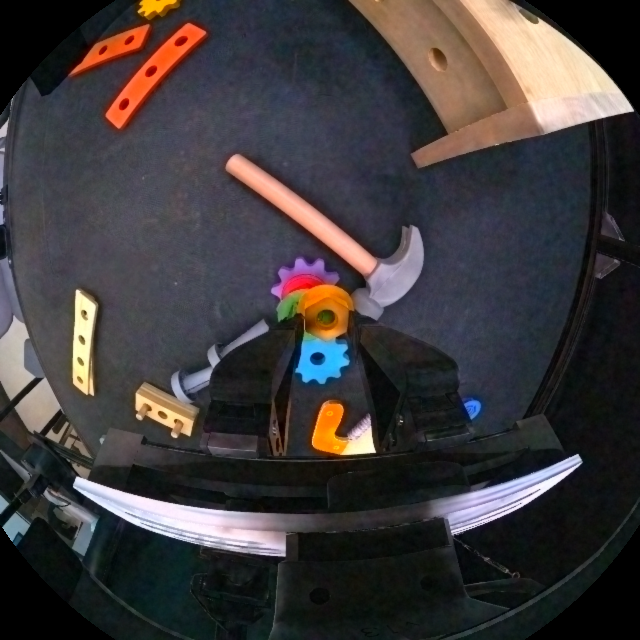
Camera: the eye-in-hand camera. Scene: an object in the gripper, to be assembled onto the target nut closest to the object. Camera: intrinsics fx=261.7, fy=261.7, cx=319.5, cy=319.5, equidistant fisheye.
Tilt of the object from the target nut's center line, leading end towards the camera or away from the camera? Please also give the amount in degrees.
0.2° towards
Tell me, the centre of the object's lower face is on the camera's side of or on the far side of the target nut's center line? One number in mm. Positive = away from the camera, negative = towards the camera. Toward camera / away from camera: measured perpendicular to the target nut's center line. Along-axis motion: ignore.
-4.2
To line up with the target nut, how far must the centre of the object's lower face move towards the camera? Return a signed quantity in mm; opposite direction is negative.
-4.2
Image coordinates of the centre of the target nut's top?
[305, 316]
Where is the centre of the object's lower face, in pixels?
[325, 311]
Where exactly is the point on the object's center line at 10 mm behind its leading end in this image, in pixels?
[326, 318]
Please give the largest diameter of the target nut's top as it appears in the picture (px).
56
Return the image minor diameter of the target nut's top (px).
52
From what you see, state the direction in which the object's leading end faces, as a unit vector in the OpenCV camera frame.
[-0.03, -0.41, 0.91]
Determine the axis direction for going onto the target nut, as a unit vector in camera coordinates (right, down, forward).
[-0.02, -0.41, 0.91]
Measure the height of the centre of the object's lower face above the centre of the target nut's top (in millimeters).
2.9
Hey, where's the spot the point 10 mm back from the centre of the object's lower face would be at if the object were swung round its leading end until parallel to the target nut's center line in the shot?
[326, 318]
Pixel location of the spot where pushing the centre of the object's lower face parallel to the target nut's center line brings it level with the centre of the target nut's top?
[325, 309]
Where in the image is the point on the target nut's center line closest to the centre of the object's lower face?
[305, 318]
